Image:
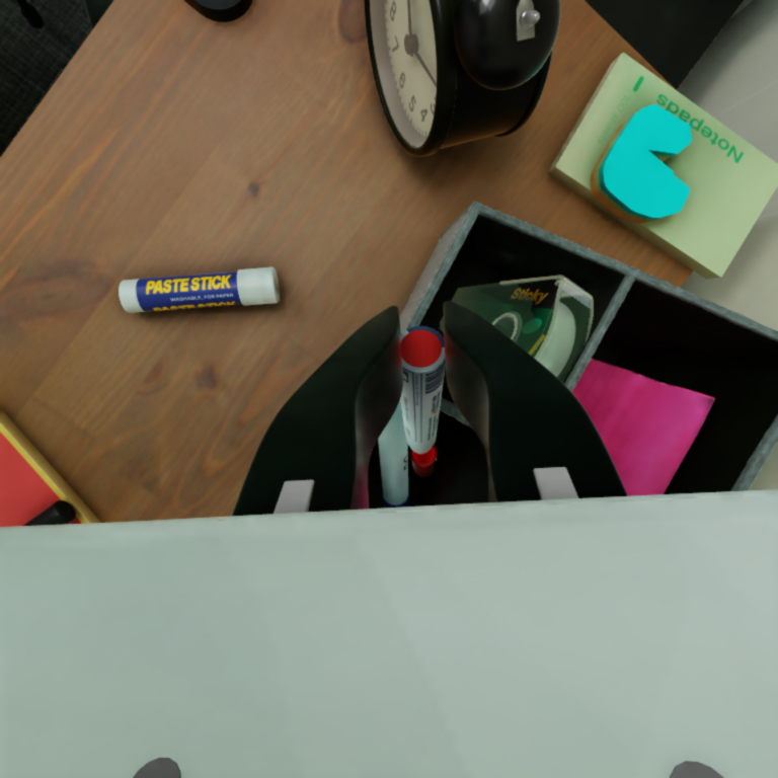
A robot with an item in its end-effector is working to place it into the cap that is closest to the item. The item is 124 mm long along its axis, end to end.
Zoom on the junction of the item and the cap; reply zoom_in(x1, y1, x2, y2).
zoom_in(380, 400, 490, 510)
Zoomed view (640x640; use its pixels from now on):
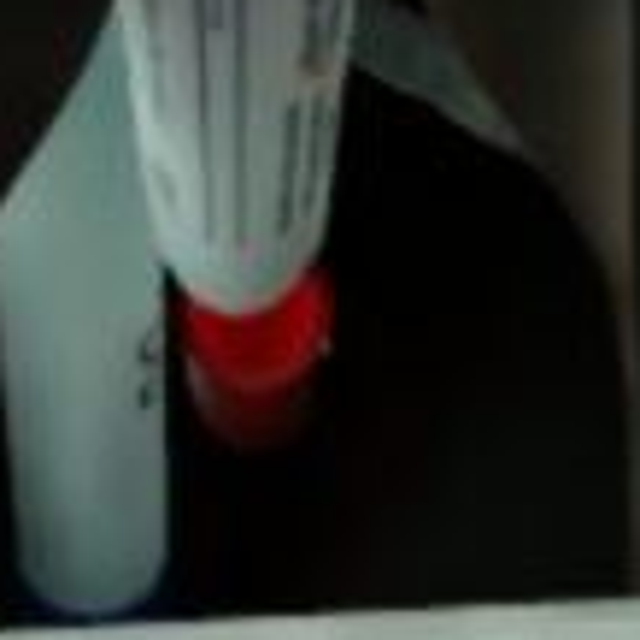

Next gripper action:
It's lined up and straight, so guide it straight in.
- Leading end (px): (237, 301)
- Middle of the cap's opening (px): (253, 309)
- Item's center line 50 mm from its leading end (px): (236, 133)
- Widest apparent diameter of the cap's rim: 128 px
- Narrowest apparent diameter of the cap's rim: 125 px
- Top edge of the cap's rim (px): (251, 246)
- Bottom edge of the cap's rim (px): (255, 373)
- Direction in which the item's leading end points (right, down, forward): [0.06, 0.38, 0.92]
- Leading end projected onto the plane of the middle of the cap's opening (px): (237, 305)
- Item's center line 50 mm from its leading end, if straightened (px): (232, 137)
